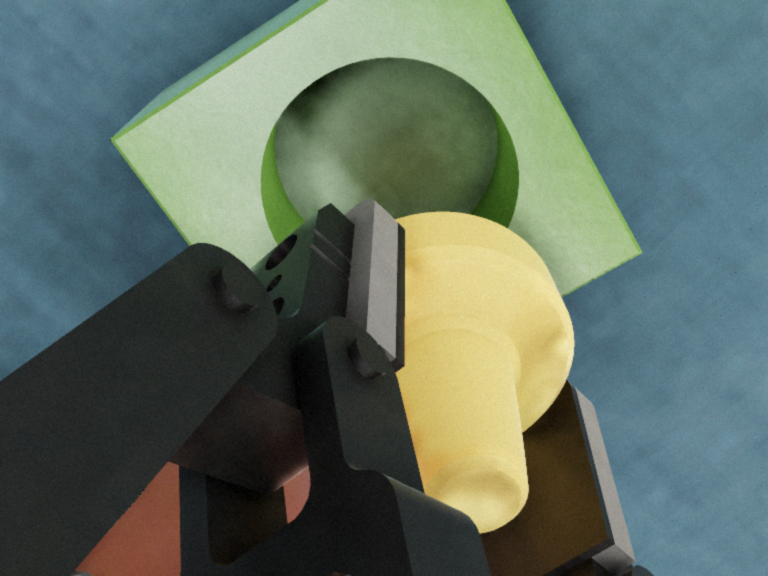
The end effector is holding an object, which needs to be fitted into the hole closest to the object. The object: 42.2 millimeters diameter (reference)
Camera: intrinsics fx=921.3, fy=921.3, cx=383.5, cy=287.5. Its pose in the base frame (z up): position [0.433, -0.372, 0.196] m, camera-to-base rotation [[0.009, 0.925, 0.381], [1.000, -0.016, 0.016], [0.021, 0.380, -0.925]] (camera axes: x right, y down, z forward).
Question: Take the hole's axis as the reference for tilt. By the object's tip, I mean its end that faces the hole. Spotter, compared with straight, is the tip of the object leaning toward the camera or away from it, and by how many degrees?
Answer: Toward the camera, 9°
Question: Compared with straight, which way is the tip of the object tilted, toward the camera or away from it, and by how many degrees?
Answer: Toward the camera, 9°
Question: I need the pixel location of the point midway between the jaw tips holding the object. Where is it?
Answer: [440, 354]
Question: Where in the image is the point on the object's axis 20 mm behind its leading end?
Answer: [446, 390]
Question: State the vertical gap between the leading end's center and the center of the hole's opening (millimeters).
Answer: 7.2
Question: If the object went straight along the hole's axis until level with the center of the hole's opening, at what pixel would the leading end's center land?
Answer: [432, 302]
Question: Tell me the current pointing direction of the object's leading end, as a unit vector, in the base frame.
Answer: [-0.15, -0.02, -0.99]
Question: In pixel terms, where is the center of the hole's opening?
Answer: [390, 188]
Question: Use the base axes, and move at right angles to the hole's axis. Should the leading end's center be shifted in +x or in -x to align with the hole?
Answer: -x
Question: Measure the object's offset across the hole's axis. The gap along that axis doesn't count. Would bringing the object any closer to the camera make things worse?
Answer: No
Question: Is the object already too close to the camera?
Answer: No
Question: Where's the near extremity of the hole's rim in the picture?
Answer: [370, 57]
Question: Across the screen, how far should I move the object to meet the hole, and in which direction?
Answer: 4.5 mm to the left
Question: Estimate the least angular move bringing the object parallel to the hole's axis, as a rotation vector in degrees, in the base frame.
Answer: [1, -9, 0]
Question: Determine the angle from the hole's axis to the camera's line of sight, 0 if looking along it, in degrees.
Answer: 16
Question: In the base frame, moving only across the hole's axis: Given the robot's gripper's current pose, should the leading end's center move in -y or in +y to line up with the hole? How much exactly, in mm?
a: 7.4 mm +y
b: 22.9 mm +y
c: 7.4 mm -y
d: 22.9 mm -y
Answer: c
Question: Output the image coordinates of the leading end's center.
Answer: [435, 319]
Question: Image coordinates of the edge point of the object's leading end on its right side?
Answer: [557, 301]
